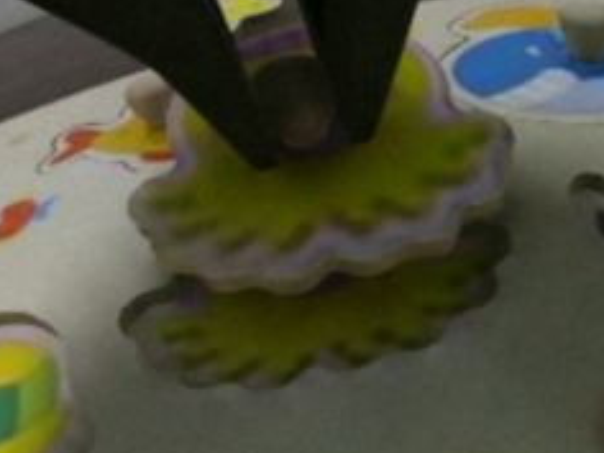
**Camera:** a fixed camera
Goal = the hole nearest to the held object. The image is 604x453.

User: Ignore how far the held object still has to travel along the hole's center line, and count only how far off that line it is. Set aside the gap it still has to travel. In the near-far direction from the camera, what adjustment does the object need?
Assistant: Move it nearer the camera.
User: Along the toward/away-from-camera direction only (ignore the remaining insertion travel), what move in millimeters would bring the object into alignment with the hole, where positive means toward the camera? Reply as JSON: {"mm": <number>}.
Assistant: {"mm": 10.6}
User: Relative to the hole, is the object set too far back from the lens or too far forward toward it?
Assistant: Too far back from the lens, 10.6 mm.
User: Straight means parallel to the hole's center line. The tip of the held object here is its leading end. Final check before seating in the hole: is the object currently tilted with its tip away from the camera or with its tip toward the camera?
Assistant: It is tilted with its tip 15° away from the camera.
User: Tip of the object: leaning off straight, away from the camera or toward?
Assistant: Away
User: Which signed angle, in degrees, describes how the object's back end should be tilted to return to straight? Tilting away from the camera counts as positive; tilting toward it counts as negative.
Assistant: +15°
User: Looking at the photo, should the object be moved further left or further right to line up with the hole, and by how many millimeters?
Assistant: Further left, 5.6 mm
